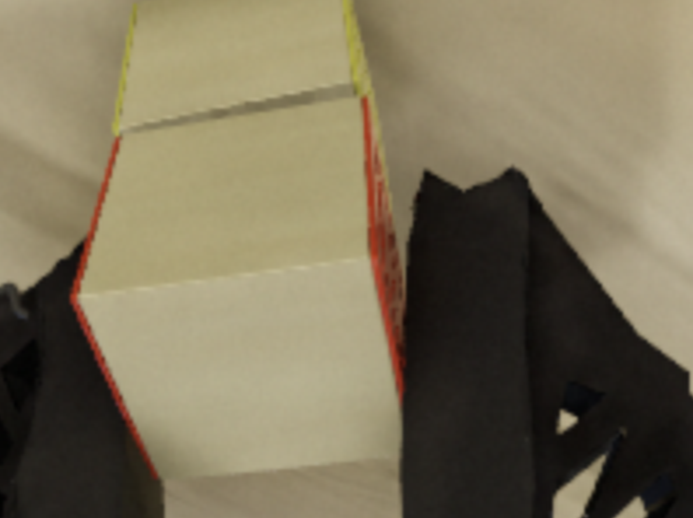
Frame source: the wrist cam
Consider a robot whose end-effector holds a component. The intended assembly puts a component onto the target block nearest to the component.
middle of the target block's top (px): (262, 193)
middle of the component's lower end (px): (266, 211)
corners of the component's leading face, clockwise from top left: (116, 134), (367, 93), (404, 281), (180, 311)
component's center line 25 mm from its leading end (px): (255, 356)
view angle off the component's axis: 38°
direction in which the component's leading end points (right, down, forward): [0.04, -0.56, 0.83]
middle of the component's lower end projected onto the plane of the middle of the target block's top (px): (265, 191)
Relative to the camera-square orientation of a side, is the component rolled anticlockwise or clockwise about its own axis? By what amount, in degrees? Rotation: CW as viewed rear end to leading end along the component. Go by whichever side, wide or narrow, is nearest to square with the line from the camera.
anticlockwise, 16°
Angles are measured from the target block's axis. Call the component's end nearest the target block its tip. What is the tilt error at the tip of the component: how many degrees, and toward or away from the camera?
6° away from the camera
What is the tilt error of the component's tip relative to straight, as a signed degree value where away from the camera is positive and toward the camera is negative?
+6°
